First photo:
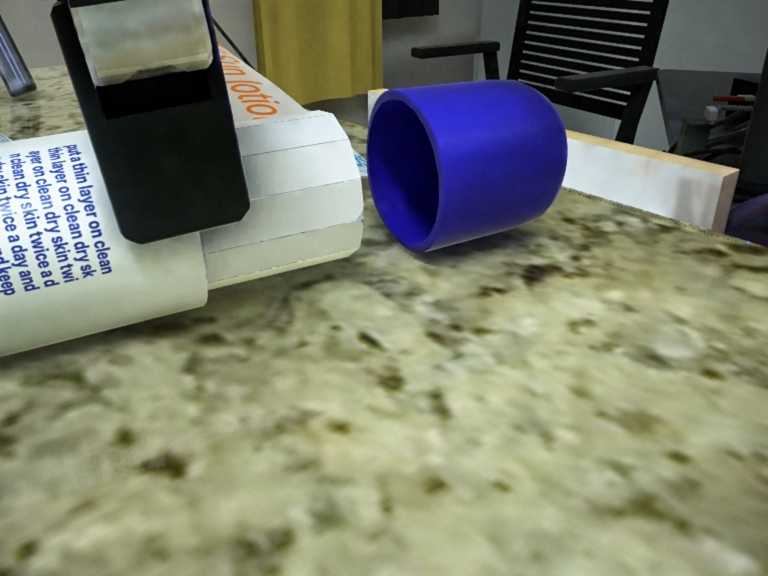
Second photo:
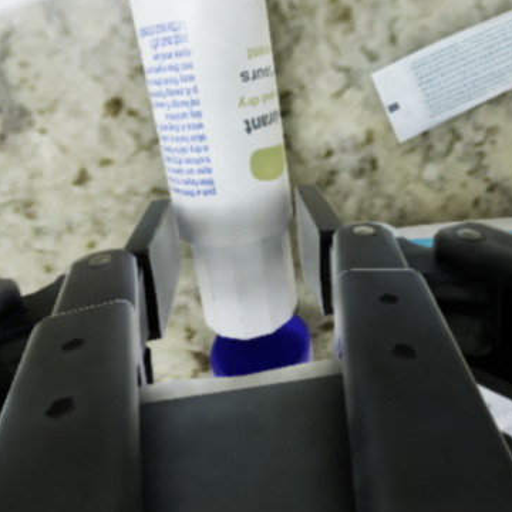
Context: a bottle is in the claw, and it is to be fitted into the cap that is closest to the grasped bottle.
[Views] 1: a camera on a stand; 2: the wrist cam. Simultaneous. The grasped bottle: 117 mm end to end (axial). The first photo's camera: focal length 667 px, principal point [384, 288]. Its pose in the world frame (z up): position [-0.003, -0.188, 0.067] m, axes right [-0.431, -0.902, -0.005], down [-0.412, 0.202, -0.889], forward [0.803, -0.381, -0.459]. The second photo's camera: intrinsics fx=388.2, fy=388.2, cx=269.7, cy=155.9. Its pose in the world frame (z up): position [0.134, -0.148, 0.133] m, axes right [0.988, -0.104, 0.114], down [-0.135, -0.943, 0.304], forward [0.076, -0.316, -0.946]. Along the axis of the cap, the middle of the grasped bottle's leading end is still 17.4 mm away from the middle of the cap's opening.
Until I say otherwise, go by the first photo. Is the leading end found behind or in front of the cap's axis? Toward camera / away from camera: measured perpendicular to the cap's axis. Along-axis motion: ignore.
In front

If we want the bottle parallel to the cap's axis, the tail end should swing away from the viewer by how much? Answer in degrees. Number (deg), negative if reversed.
-1

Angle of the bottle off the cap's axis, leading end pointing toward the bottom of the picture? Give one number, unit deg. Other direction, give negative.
-1
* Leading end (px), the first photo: [334, 184]
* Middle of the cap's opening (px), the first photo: [400, 173]
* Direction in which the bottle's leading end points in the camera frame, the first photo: [0.89, -0.24, 0.38]
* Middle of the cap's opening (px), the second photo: [260, 343]
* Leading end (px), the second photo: [250, 305]
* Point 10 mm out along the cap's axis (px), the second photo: [256, 320]
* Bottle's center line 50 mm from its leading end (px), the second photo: [228, 170]
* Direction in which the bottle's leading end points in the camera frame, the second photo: [0.13, 0.95, 0.28]
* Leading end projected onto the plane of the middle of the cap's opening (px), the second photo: [258, 344]
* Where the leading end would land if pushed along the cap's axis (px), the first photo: [402, 172]

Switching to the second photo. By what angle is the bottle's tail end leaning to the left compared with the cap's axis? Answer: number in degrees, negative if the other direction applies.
-1

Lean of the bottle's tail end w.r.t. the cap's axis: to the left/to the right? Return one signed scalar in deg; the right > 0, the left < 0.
1
